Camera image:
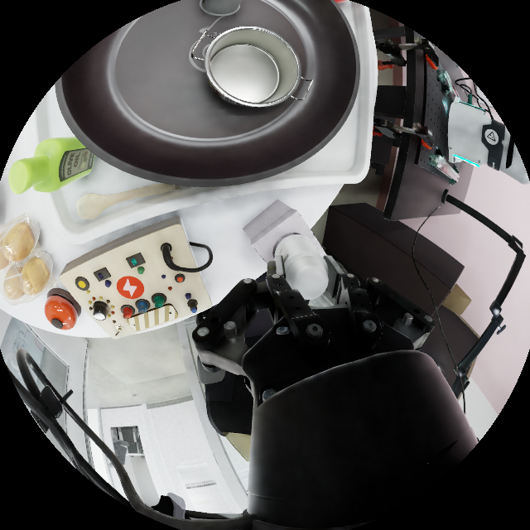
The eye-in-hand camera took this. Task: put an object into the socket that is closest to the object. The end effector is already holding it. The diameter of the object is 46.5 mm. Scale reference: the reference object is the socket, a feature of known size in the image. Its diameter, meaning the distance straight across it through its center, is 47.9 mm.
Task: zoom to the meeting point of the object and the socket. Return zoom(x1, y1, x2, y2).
zoom(250, 200, 350, 300)
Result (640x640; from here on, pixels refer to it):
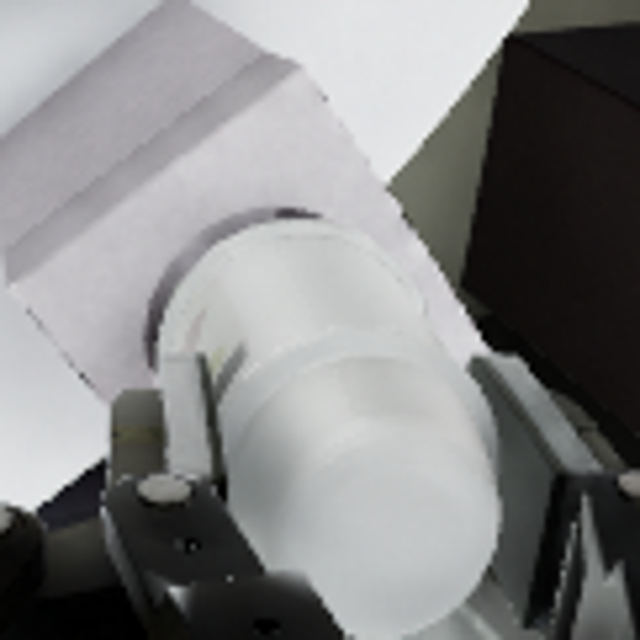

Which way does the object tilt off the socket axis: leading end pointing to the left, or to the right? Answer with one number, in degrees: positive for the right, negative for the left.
6

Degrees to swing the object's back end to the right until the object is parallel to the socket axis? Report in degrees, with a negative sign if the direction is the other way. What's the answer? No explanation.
6

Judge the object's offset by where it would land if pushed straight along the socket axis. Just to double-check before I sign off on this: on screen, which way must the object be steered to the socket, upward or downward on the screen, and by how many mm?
Downward, 4.2 mm

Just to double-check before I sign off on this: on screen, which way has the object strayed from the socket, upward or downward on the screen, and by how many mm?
Upward, 4.2 mm

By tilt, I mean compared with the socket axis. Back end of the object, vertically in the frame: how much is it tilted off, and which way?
2°, up

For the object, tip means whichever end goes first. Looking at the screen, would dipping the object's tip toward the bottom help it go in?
No

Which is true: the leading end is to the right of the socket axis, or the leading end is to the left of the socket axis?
Left

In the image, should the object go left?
No

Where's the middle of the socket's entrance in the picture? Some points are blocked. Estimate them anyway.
(270, 332)

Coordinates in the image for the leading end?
(295, 356)

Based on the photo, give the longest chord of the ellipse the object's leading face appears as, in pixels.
278 px

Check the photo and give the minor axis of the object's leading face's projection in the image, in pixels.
263 px

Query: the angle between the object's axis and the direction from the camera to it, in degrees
19 degrees

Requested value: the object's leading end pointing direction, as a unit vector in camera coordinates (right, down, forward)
[0.00, -0.34, 0.94]

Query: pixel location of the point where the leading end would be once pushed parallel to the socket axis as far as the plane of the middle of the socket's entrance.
(259, 311)
